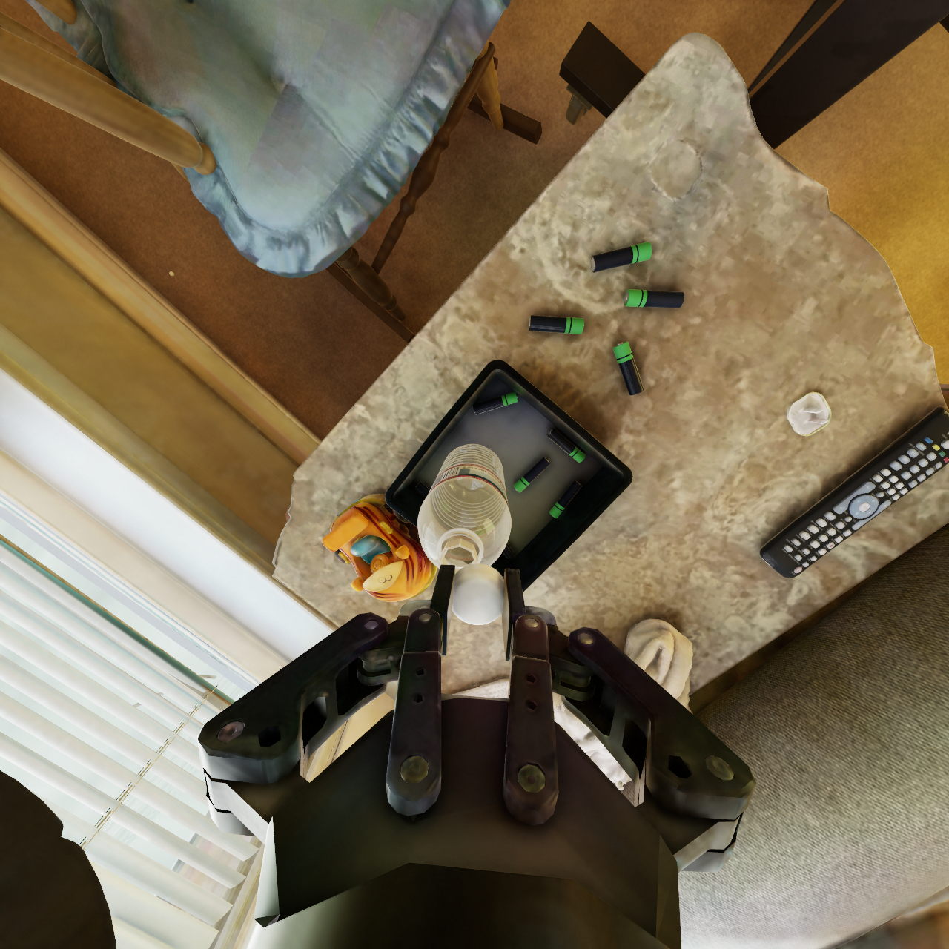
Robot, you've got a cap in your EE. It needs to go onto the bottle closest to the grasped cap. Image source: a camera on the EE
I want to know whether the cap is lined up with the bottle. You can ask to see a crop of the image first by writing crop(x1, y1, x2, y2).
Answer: crop(420, 510, 560, 650)
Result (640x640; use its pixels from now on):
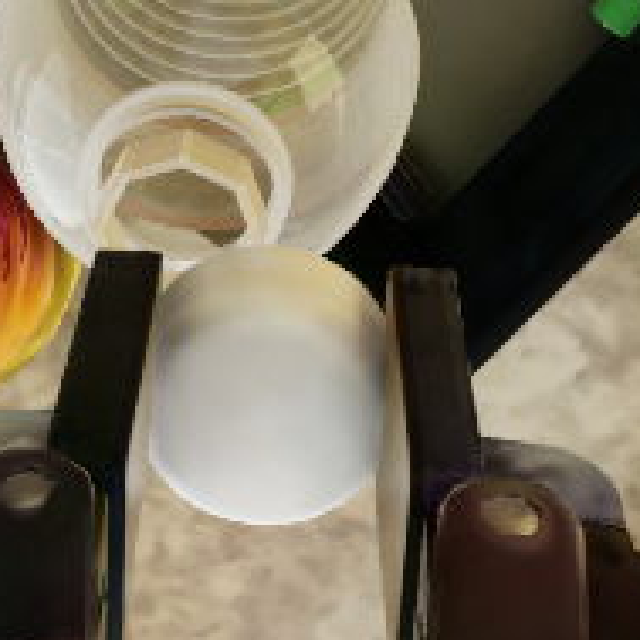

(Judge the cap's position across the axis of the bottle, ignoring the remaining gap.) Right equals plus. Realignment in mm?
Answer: -12 mm

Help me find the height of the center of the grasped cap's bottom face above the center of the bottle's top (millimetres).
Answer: 31

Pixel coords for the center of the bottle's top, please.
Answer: (177, 235)

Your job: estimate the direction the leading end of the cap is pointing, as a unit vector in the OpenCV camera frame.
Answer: [0.03, -0.25, 0.97]

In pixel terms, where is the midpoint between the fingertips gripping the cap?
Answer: (267, 338)

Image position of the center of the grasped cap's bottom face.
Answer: (266, 359)

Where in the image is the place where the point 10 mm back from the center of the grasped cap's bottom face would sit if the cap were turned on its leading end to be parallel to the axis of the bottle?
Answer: (264, 415)

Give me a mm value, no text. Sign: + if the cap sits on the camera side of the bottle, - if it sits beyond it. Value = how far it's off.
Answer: 4

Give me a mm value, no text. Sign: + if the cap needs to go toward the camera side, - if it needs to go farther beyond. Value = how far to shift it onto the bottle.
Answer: -4

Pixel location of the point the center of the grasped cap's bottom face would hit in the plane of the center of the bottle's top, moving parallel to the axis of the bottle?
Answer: (274, 217)
